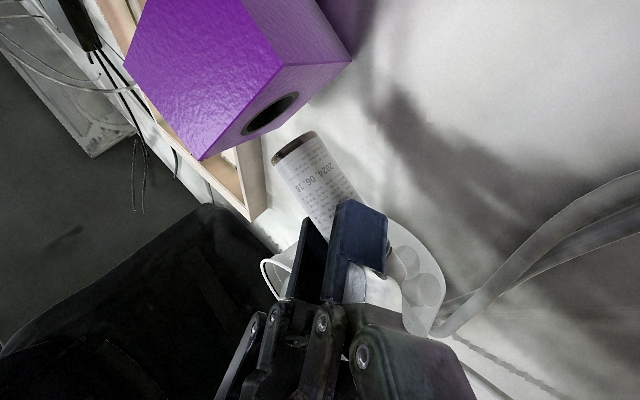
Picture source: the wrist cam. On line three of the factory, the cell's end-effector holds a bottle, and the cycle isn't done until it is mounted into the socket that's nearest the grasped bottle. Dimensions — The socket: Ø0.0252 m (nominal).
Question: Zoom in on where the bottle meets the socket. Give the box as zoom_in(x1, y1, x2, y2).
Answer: zoom_in(190, 50, 370, 230)
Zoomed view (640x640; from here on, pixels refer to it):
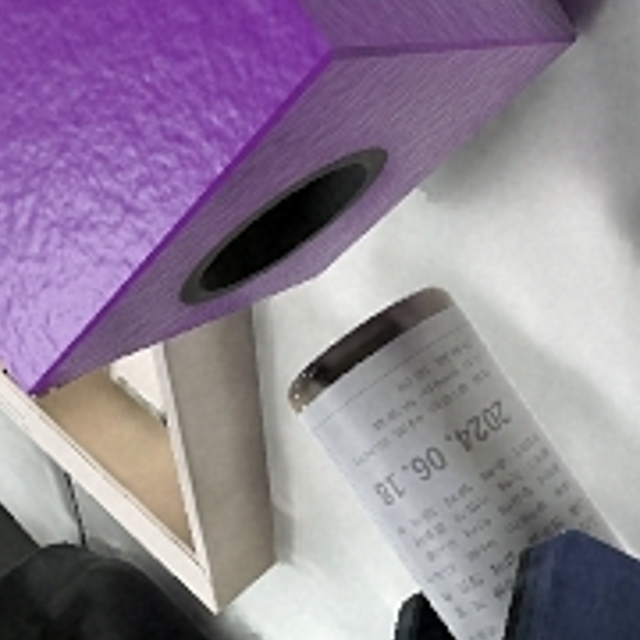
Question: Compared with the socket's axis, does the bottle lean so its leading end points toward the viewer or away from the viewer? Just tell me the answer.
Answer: Away
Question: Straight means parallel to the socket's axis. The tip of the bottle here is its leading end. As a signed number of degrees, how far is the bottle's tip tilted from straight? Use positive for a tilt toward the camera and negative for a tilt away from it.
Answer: -3°
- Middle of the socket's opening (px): (285, 229)
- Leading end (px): (361, 337)
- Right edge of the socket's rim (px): (369, 168)
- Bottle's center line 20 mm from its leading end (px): (454, 472)
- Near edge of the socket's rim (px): (270, 208)
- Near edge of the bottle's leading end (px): (353, 325)
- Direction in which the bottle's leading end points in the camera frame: [-0.57, -0.82, -0.10]
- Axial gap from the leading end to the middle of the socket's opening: 1.6 cm
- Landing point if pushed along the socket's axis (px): (282, 225)
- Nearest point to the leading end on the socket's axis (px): (362, 338)
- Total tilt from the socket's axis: 3 degrees
